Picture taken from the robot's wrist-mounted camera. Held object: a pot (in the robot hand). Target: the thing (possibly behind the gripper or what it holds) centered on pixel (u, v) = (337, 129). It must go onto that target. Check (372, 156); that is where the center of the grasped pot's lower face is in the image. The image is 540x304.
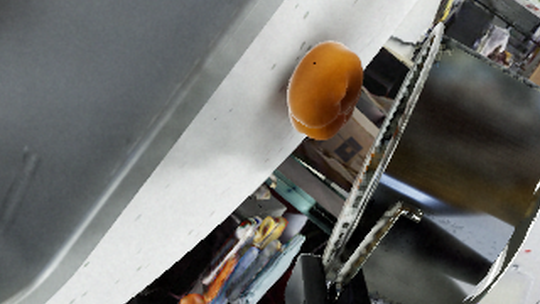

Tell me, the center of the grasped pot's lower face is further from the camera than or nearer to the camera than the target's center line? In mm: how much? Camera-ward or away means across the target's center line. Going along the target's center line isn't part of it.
Can't tell exactly from this view: probably between 6.0 mm further and 26.0 mm further. A closer look or another angle would help.
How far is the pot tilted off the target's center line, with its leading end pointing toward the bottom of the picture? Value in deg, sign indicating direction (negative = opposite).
13
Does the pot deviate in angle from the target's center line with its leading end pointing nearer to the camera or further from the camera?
Nearer
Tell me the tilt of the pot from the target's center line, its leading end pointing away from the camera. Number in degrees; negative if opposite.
-7
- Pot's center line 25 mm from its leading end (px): (420, 178)
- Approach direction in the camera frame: [-0.77, -0.62, 0.13]
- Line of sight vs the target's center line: 80°
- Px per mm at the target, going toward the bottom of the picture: 2.2
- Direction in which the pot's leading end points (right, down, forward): [-0.90, -0.43, 0.03]
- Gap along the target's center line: 19.8 mm
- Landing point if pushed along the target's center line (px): (340, 130)
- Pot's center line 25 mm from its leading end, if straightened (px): (415, 189)
